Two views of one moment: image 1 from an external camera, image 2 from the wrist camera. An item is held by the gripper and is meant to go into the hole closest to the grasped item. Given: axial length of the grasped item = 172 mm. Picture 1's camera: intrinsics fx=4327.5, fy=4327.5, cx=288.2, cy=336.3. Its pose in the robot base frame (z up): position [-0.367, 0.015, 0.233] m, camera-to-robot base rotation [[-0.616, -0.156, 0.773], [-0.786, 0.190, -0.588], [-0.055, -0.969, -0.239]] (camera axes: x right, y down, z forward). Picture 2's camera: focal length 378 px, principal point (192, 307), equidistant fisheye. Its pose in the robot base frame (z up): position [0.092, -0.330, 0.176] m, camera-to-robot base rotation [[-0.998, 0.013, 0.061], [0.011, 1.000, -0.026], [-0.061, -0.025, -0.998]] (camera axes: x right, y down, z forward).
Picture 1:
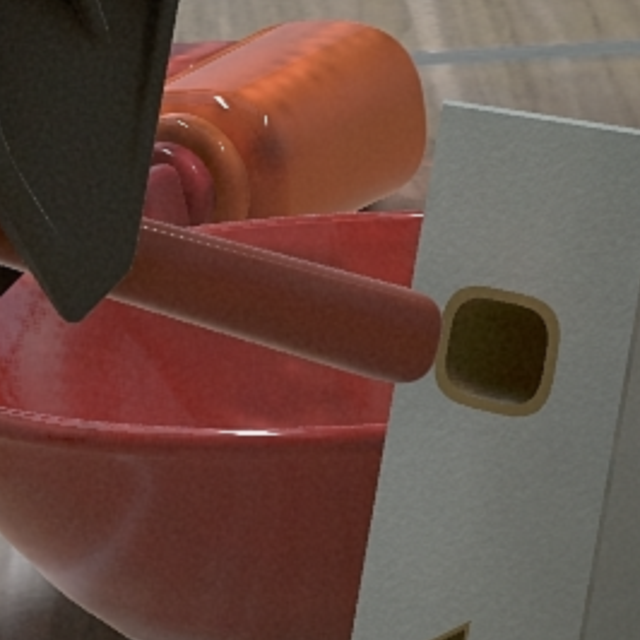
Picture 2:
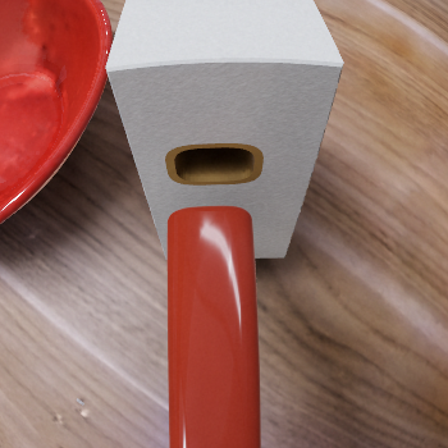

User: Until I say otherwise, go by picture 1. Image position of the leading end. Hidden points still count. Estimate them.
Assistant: (405, 338)

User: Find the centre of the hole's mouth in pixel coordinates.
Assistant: (496, 350)

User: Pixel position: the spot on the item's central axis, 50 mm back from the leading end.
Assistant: (134, 264)

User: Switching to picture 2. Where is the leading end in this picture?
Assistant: (209, 215)

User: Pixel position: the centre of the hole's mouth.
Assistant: (214, 165)

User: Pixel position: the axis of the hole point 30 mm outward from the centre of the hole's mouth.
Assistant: (217, 267)

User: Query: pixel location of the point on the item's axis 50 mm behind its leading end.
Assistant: (215, 428)

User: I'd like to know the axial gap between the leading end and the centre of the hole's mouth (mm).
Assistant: 15.9 mm

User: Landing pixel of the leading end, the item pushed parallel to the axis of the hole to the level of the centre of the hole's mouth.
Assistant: (208, 165)

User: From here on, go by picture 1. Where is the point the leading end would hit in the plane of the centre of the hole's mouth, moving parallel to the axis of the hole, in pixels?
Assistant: (488, 349)

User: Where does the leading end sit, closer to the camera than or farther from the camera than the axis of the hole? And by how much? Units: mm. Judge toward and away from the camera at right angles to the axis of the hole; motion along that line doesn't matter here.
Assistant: farther, 1.6 mm

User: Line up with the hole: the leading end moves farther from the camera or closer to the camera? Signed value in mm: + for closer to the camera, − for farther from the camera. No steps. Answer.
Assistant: 1.6

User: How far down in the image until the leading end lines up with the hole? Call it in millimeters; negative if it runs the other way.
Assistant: 0.1

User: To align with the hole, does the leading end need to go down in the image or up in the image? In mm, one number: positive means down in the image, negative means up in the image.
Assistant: 0.1

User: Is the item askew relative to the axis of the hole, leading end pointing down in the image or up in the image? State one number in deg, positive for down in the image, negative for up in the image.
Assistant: 6

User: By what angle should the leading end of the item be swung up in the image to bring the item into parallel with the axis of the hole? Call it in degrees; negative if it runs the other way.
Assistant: 6

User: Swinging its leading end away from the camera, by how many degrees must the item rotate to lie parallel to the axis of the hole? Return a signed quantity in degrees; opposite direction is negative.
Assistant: -1

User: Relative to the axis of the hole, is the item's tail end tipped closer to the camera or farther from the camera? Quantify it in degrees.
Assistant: closer, 1 degree
